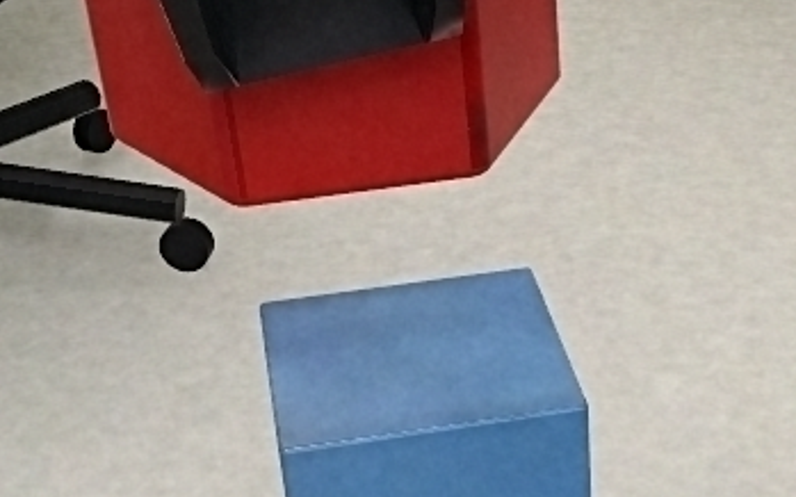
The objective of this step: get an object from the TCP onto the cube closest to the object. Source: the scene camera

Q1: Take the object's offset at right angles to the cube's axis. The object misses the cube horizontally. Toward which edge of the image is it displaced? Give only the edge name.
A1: left
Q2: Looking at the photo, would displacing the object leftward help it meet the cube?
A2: No
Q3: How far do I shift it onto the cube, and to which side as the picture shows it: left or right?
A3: 4.8 mm to the right
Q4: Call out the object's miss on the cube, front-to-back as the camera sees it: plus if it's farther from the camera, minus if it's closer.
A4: +6.8 mm
